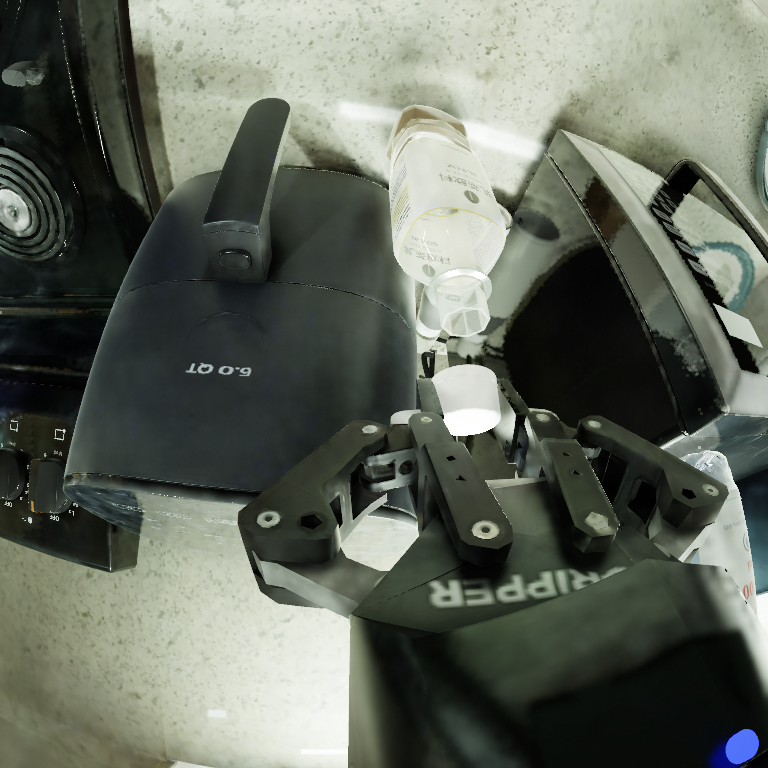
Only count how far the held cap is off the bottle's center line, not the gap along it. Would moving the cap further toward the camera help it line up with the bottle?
Yes

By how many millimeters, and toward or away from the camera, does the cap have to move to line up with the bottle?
1.5 mm toward the camera.

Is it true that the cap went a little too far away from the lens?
Yes

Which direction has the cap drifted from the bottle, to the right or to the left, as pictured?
It has drifted to the left.
